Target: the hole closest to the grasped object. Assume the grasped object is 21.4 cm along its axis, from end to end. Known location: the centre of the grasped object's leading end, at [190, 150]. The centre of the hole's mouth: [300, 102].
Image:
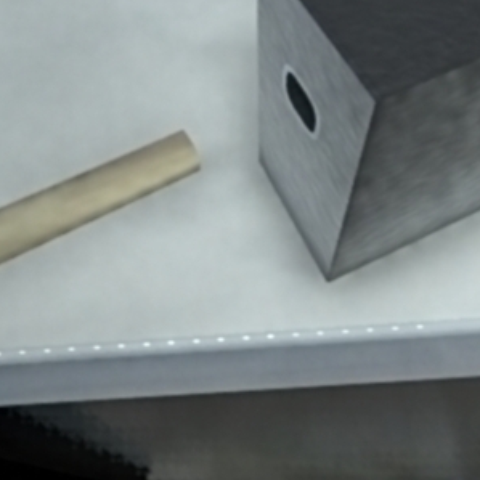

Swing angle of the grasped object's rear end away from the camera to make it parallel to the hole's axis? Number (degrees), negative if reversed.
8.4

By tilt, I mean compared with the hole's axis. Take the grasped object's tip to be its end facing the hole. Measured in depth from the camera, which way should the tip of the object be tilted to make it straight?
Toward the camera

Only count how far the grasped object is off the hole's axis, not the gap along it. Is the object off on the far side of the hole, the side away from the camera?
No
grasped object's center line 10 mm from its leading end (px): [117, 181]
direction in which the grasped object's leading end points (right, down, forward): [0.88, -0.36, 0.32]
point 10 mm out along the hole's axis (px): [233, 129]
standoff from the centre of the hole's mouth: 0.0165 m
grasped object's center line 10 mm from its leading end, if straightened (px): [116, 180]
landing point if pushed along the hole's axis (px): [305, 102]
